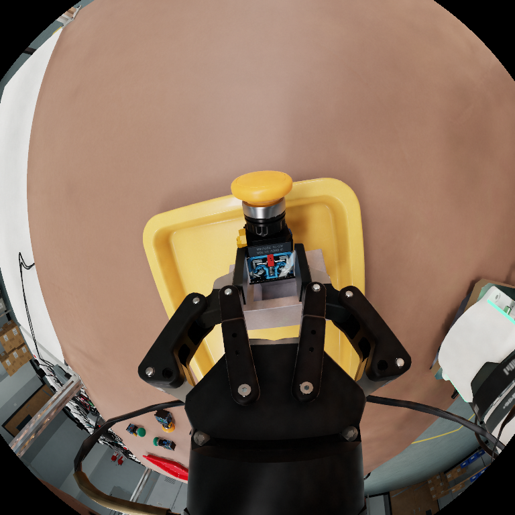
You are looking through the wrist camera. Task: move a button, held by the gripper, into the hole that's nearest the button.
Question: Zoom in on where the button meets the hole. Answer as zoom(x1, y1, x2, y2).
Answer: zoom(140, 160, 330, 350)
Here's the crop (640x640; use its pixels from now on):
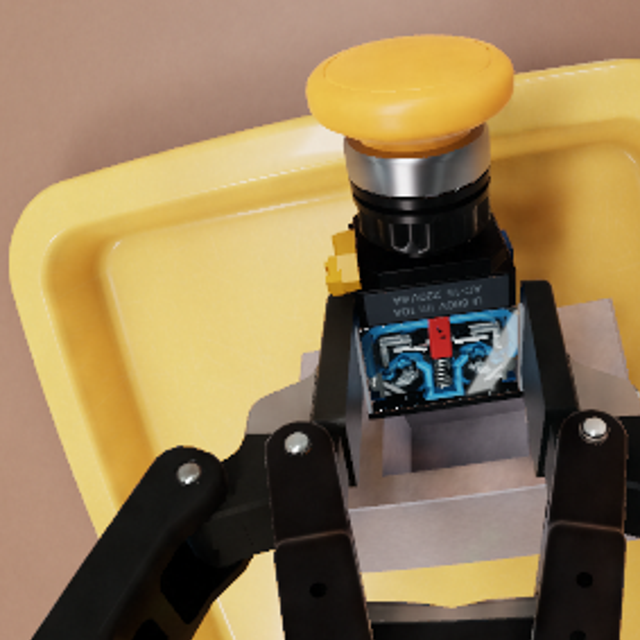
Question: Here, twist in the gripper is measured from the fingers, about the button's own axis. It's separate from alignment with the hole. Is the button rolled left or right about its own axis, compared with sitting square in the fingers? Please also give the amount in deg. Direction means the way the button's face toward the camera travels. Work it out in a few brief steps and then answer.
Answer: Across its leading end, its midline runs from (365, 379) to (511, 357)
Square in the fingers, that would run from (365, 373) to (512, 363)
So it's rolled about 6° right
So: 6° right
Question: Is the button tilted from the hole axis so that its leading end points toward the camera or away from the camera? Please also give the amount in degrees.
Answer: 8° toward
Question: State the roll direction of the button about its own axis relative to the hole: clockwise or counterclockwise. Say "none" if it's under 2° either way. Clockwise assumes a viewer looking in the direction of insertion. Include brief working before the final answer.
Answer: Across its leading end, its midline runs from (365, 379) to (511, 357)
Matched to the hole, that would run from (365, 371) to (513, 364)
So it's rolled about 8° counterclockwise
So: Counterclockwise
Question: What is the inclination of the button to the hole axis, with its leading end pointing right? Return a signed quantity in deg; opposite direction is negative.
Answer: -13
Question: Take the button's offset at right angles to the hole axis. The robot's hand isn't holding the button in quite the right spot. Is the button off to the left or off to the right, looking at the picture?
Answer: It's off to the right.
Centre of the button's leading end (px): (439, 368)
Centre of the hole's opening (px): (452, 416)
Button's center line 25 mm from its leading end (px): (431, 286)
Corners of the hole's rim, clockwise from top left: (384, 380), (518, 358), (529, 456), (382, 476)
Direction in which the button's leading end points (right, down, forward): [0.11, 0.76, 0.64]
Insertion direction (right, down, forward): [0.29, 0.60, 0.74]
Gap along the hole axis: 22.1 mm
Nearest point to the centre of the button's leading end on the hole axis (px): (432, 370)
